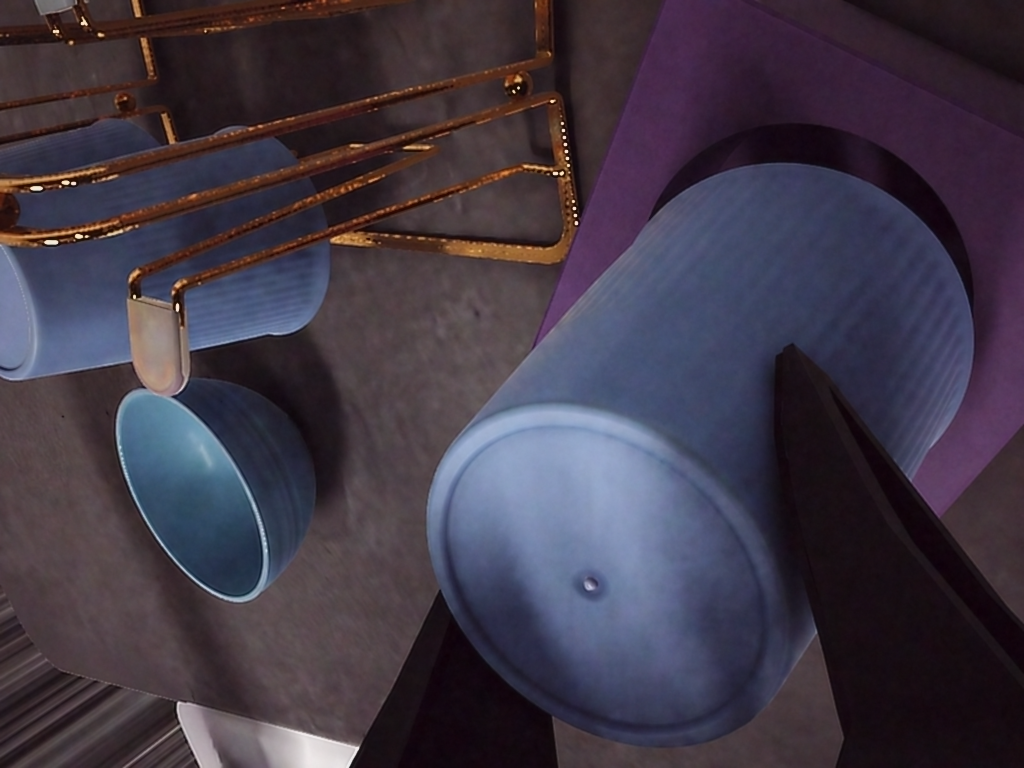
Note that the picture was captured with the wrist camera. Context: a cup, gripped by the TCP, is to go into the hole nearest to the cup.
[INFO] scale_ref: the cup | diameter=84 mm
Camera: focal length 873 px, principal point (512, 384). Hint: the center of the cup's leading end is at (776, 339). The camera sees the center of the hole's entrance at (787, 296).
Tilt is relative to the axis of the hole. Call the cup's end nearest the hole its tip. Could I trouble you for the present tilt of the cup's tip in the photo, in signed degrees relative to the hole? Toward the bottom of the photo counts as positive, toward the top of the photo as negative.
+2.6°
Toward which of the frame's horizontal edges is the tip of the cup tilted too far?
Toward the bottom edge
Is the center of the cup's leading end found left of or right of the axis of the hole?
right
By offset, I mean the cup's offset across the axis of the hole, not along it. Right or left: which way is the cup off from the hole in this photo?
It's off to the right.
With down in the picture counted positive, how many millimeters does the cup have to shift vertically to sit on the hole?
-4.4 mm
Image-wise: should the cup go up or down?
Up
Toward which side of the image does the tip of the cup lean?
Left
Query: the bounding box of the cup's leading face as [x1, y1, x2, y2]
[614, 161, 973, 495]
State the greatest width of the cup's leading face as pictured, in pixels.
363 px
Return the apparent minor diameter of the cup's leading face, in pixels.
329 px
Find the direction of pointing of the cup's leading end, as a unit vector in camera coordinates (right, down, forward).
[0.49, -0.37, 0.79]
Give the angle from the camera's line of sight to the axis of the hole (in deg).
27.3°
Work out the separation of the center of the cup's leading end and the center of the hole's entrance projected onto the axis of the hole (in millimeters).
17.1 mm
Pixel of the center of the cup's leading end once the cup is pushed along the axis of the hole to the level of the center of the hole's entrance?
(802, 316)
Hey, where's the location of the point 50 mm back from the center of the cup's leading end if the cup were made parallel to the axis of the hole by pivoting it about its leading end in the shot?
(682, 424)
